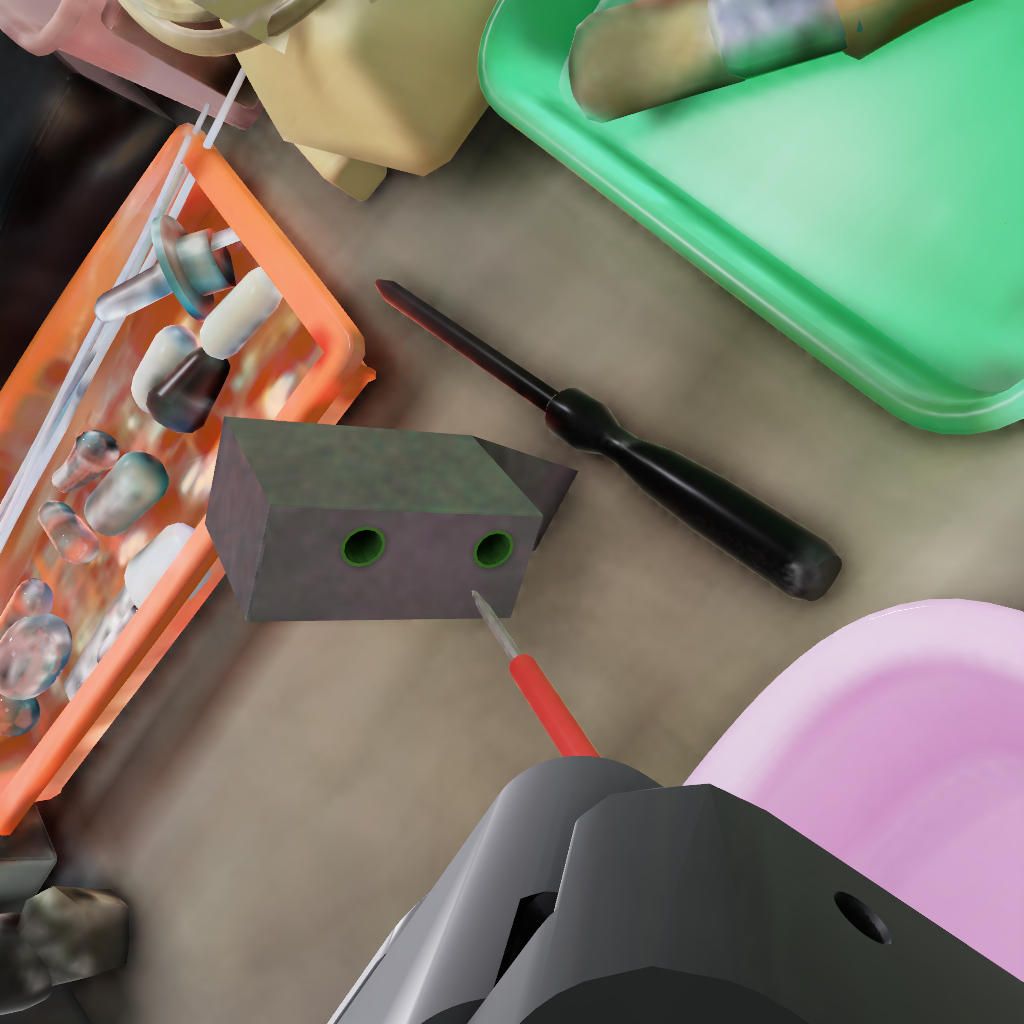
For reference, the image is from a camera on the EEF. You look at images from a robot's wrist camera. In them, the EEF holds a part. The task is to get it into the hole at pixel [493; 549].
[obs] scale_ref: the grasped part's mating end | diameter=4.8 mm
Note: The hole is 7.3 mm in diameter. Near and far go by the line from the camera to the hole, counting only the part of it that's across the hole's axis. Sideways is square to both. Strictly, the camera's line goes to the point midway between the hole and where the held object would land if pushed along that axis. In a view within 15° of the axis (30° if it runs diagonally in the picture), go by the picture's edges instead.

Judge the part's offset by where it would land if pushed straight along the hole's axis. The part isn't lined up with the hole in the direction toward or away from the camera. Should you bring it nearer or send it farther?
Farther
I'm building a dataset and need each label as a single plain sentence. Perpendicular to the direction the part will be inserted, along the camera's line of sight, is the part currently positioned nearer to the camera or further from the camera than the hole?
It is positioned nearer to the camera.
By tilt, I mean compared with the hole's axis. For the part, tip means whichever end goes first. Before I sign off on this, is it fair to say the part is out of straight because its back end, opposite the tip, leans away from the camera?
No
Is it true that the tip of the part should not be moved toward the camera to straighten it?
No
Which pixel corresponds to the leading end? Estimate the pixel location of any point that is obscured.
[473, 592]
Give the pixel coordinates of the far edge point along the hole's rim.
[501, 560]
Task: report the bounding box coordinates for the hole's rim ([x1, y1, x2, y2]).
[476, 533, 510, 565]
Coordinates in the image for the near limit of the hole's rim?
[485, 537]
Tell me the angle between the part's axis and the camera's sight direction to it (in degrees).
40.5
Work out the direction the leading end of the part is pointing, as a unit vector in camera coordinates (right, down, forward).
[-0.38, -0.49, 0.78]
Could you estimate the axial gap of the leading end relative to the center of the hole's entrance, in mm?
16.8
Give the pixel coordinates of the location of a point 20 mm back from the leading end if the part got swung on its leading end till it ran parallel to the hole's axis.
[520, 657]
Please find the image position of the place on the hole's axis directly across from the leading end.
[530, 595]
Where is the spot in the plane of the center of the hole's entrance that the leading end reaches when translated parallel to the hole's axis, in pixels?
[439, 544]
